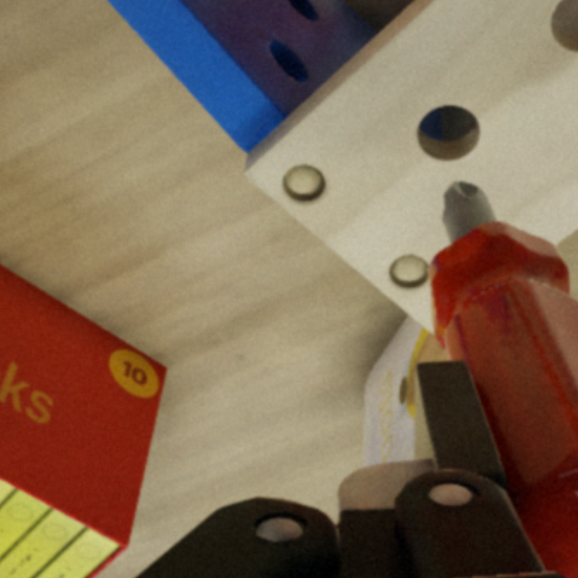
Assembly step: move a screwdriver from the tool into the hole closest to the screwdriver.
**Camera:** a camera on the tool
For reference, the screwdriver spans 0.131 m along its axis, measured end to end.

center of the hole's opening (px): (448, 133)
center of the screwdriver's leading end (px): (457, 189)
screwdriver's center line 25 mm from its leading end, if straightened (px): (464, 254)
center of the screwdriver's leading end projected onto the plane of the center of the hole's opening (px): (451, 124)
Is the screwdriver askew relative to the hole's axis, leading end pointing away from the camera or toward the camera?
away
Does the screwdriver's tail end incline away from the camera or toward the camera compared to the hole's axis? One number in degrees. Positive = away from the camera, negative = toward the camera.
-12
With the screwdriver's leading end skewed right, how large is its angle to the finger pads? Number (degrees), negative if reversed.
-1
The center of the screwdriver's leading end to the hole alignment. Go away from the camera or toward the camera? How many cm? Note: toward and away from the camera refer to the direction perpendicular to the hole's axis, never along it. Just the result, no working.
away, 0.2 cm
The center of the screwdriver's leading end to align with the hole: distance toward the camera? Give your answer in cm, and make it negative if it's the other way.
-0.2
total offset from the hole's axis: 0.2 cm
